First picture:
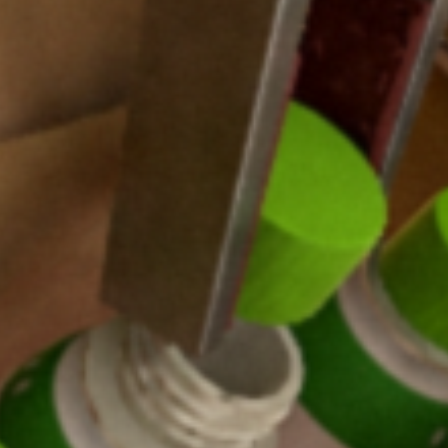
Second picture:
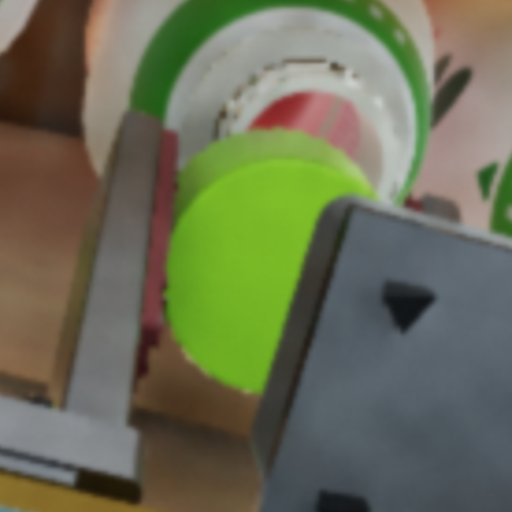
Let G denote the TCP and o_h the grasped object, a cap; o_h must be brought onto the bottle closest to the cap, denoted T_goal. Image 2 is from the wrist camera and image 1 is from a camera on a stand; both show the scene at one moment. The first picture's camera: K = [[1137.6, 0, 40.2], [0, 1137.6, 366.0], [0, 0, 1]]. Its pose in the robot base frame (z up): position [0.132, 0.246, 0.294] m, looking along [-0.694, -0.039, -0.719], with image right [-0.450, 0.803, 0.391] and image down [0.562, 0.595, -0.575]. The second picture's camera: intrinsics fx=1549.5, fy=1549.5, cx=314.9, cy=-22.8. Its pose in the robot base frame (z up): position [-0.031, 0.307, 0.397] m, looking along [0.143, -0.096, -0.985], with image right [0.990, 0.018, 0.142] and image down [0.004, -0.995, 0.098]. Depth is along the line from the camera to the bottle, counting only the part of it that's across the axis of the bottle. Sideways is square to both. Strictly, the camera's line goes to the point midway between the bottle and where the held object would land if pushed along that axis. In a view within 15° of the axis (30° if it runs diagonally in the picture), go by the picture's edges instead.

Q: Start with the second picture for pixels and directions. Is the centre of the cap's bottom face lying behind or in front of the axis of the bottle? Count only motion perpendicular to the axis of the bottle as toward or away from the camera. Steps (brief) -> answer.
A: The second picture: leading end at (268, 243), bottle at (311, 163)
The first picture: leading end at (234, 240), bottle at (231, 341)
Let g be the gap along the axis, d the offset away from the second picture's camera, and s the offset to the right in the second picture
s ≈ -10.2 mm
In the second picture it looks 5.8 mm out along the axis: 0.26 g + 0.96 d + 0.09 s = 5.8
In the first picture it looks 11.5 mm out along the axis: 0.78 g - 0.35 d - 0.52 s = 11.5
Solving: g = 9.9 mm, d = 4.3 mm
Answer: Behind

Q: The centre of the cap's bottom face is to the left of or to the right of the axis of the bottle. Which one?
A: Left
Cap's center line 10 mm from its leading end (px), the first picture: (270, 193)
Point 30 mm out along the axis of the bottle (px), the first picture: (349, 204)
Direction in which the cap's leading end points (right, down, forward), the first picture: [-0.39, 0.58, 0.72]
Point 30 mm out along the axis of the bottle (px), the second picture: (345, 217)
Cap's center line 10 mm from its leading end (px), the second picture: (277, 264)
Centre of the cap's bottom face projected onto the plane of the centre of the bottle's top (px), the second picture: (260, 224)
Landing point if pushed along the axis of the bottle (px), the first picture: (201, 282)

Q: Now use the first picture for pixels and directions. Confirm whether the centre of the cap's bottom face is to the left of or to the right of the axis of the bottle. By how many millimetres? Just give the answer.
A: 9.1 mm left
